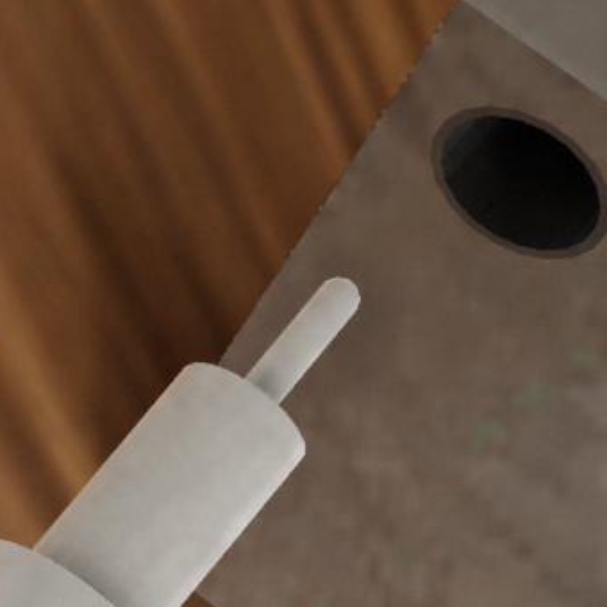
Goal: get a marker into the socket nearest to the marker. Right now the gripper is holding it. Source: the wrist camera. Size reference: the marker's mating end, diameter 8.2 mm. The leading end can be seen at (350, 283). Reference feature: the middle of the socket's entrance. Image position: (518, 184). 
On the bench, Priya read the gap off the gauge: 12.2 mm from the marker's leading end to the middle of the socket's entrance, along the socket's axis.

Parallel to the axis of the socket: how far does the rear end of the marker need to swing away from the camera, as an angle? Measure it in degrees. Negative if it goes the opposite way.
-7

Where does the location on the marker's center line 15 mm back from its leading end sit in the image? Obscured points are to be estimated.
(188, 478)

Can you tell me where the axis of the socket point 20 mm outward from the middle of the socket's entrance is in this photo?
(322, 418)

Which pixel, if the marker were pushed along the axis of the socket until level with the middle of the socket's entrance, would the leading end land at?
(468, 145)

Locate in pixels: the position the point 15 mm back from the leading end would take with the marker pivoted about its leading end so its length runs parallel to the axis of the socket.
(195, 465)
